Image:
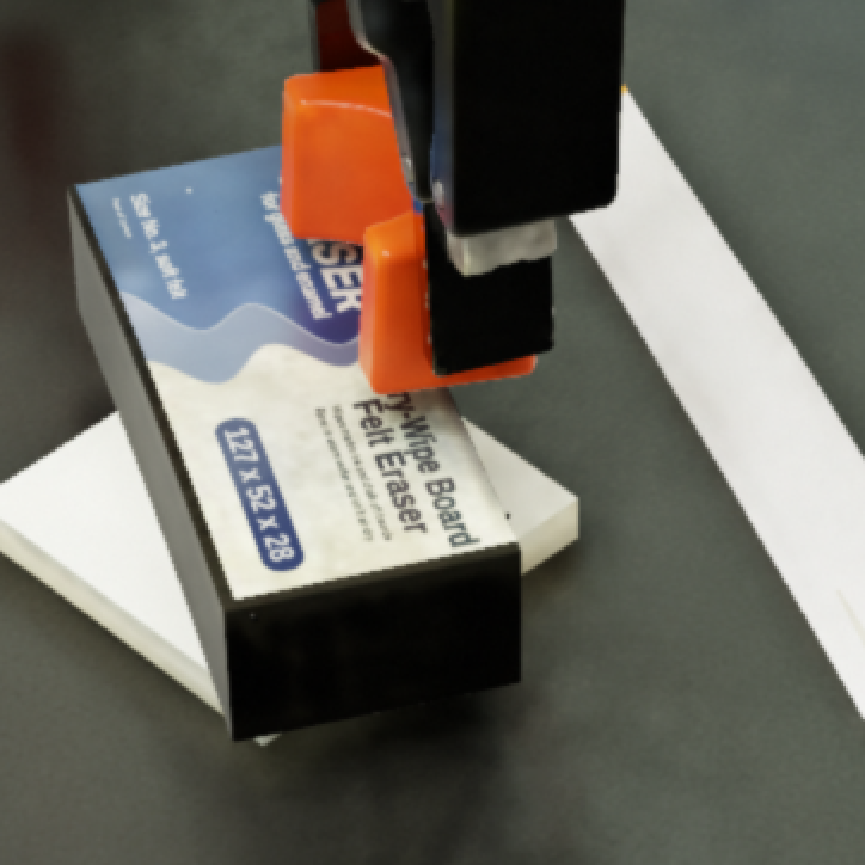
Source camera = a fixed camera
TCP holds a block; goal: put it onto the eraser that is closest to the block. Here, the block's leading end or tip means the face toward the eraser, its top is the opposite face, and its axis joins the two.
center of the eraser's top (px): [283, 356]
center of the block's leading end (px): [403, 292]
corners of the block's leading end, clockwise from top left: [278, 213], [431, 193], [537, 377], [373, 400]
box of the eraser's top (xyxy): [69, 132, 529, 616]
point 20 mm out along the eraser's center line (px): [277, 265]
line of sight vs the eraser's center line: 52°
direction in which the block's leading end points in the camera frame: [0.00, 0.80, 0.59]
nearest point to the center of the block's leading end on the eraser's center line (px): [282, 331]
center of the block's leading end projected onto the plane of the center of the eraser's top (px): [404, 317]
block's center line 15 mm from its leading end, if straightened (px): [400, 224]
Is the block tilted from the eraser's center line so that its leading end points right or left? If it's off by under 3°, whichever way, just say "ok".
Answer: left
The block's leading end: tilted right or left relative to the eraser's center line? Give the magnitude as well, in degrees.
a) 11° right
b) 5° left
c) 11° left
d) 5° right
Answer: b
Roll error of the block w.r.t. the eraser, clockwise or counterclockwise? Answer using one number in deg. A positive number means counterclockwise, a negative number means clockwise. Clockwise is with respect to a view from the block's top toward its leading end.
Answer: 1
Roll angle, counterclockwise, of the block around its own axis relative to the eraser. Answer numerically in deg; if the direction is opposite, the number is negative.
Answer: 1
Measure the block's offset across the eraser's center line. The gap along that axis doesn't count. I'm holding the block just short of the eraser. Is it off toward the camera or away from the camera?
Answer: It's off away from the camera.
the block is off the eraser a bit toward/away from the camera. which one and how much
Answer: away, 9.1 mm
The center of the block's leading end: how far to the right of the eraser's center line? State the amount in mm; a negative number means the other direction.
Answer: 21.8
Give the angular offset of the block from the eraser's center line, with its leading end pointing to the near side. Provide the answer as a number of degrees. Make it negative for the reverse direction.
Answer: 3
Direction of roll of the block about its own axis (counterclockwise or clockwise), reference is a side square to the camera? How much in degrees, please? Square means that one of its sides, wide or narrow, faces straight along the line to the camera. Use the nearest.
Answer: 19° counterclockwise
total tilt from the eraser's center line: 6°
